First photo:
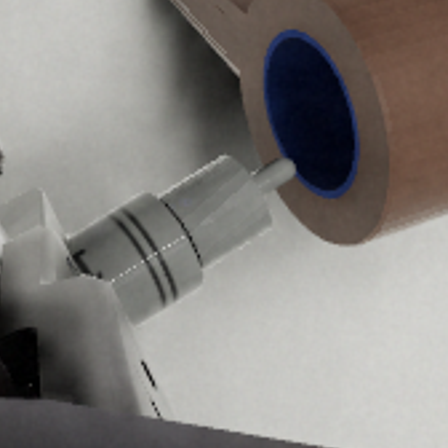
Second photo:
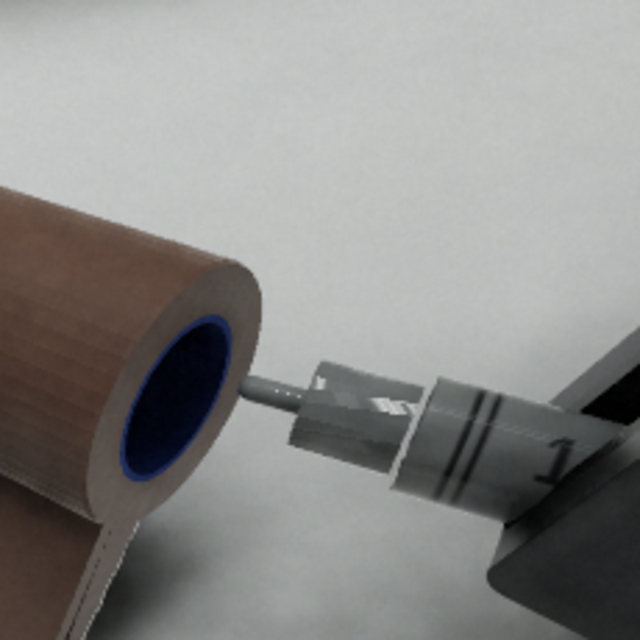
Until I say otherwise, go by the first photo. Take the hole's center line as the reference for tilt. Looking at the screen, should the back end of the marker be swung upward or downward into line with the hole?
upward

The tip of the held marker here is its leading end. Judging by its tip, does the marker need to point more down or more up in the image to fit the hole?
down

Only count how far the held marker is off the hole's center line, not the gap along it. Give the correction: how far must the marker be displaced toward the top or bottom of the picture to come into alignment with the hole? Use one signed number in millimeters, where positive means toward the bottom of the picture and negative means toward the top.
-4.8 mm

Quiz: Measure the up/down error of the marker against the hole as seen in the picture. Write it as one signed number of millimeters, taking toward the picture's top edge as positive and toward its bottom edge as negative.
-4.8 mm

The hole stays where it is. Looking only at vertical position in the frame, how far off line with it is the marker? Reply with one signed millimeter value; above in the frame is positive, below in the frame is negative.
-4.8 mm

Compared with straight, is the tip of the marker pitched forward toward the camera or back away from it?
The tip is pitched forward toward the camera.
